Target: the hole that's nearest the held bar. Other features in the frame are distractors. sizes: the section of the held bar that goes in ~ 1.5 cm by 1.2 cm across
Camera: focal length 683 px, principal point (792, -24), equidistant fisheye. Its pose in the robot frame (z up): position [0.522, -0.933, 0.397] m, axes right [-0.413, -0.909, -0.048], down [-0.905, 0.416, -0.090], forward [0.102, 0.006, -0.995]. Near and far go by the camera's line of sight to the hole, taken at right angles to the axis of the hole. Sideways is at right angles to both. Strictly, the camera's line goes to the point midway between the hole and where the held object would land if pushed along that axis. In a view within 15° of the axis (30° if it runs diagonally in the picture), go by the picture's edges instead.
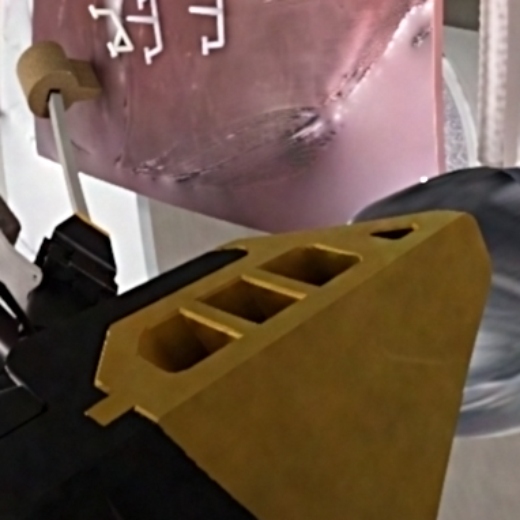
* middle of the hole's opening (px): (53, 95)
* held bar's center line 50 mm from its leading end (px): (62, 136)
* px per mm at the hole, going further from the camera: 0.7
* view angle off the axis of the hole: 50°
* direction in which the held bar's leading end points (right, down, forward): [-0.76, -0.56, 0.33]
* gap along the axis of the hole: 5.3 mm
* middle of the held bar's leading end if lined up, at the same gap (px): (55, 99)
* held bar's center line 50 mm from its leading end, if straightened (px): (72, 138)
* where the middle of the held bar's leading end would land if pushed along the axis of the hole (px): (53, 95)
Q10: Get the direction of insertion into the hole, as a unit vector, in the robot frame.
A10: [0.89, 0.45, 0.00]
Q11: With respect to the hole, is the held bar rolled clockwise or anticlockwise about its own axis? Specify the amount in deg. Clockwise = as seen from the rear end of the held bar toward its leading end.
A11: Hard to tell from this view: probably between 22° clockwise and 10° anticlockwise. A closer look or another angle would help.
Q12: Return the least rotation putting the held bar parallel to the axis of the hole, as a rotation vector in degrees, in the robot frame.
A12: [6, -12, -1]
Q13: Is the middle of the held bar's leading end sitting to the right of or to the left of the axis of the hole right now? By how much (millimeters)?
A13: 0.0 mm
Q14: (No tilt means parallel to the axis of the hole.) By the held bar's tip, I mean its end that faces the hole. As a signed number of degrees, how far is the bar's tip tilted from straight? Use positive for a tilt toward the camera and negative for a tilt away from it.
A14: -9°
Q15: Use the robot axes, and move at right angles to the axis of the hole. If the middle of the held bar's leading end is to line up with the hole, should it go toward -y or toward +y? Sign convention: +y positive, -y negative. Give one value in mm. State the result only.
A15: 0.2
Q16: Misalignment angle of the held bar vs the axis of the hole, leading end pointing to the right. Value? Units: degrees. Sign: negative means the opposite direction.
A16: 11
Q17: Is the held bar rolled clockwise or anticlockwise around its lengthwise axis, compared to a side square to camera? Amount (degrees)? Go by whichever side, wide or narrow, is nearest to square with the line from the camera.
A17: Unclear from this view: probably between 26° clockwise and 6° anticlockwise. I'd look again from closer, or from another side.
